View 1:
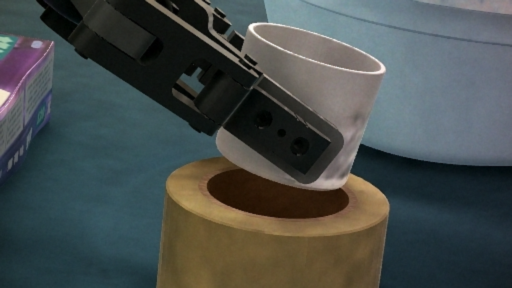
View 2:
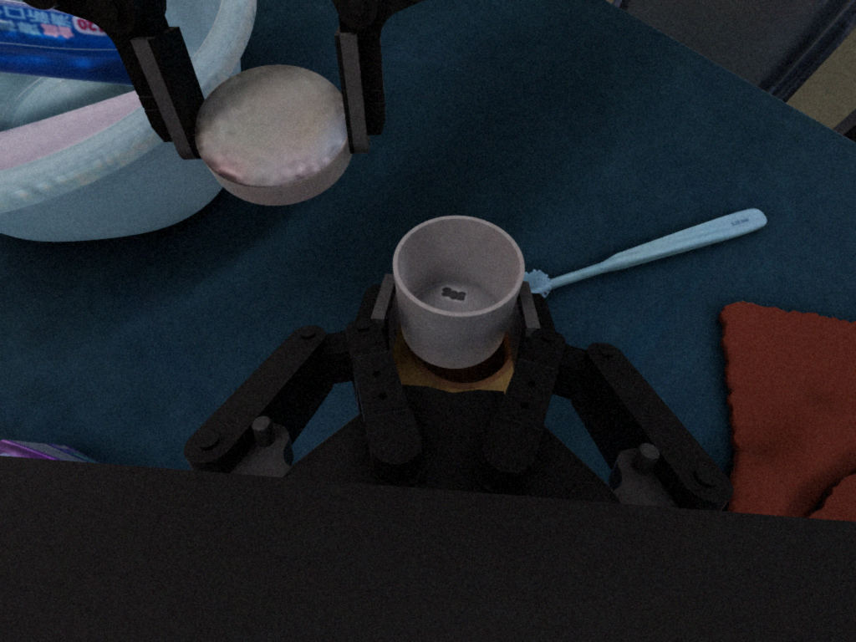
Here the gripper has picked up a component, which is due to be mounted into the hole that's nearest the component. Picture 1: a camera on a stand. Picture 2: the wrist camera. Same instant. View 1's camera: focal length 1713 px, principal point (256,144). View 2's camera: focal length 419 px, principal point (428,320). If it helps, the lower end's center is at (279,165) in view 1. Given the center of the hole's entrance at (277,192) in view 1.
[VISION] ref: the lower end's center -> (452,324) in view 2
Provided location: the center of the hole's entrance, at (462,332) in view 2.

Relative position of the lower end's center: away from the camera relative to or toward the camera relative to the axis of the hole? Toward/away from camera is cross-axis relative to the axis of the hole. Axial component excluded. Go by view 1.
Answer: Away
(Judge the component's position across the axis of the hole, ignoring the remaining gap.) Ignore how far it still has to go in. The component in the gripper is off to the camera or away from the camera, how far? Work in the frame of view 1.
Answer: Away from the camera, 5.3 mm.
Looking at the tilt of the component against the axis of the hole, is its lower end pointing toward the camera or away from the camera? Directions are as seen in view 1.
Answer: Toward
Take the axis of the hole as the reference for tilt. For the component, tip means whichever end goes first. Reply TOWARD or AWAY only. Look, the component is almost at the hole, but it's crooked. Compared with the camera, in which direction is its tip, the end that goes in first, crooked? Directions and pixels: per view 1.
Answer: TOWARD
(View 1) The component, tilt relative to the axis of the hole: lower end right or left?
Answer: Left
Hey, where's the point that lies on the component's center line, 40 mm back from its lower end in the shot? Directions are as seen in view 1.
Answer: (313,59)
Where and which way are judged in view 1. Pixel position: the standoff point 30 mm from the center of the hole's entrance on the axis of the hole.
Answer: (287,111)
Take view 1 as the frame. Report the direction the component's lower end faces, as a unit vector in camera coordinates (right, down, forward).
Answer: [-0.29, 0.92, 0.25]
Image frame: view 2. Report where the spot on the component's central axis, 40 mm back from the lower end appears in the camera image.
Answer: (457,269)
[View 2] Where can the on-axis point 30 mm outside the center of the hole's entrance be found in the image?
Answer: (468,308)
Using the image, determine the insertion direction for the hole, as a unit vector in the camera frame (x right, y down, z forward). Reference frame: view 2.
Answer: [0.00, 0.36, 0.93]
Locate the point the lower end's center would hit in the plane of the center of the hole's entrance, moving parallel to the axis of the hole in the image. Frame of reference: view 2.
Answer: (451,330)
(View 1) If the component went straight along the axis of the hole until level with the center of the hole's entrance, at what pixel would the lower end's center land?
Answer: (276,187)
